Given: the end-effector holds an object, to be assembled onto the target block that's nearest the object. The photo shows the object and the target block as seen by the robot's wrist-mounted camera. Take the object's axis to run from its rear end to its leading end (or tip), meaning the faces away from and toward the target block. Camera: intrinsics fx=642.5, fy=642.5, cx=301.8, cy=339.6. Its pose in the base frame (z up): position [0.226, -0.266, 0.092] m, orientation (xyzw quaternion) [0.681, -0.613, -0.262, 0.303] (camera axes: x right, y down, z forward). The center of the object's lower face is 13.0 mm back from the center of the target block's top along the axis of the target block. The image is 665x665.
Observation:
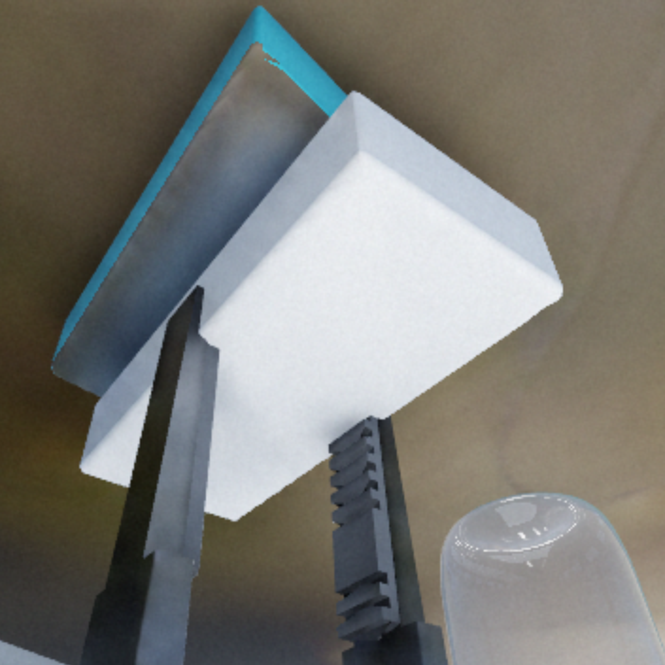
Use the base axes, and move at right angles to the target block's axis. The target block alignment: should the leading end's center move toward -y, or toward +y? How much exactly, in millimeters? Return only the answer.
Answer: 17.2 mm +y
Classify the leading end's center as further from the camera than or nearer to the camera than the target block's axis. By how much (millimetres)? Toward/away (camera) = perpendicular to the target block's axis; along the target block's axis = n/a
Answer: 4.6 mm nearer
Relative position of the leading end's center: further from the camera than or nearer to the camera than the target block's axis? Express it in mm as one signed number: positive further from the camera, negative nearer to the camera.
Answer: -4.6
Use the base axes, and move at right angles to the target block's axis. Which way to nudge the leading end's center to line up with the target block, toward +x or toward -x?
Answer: -x
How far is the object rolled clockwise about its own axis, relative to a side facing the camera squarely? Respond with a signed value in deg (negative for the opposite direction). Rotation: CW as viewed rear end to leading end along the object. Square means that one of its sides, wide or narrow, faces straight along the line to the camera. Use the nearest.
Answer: 34
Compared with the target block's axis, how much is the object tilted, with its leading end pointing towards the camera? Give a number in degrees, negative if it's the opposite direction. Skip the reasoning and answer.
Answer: 1
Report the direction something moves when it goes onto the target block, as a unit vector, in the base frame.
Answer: [0.00, 0.00, -1.00]
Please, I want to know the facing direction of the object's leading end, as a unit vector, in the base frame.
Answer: [0.02, -0.01, -1.00]
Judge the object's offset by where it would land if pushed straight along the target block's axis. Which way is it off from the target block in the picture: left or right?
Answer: Right
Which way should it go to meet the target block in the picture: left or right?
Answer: Left
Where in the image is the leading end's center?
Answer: [282, 330]
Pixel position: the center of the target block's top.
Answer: [209, 299]
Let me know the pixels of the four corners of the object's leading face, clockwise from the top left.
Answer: [353, 88], [540, 223], [243, 462], [92, 408]
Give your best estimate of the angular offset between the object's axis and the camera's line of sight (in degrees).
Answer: 47
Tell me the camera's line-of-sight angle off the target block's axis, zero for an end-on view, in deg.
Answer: 44
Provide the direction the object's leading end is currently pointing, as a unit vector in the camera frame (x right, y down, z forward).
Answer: [-0.01, -0.75, 0.67]
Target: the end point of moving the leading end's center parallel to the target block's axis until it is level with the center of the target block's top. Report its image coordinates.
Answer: [283, 290]
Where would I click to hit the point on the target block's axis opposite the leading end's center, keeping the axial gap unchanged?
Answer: [204, 339]
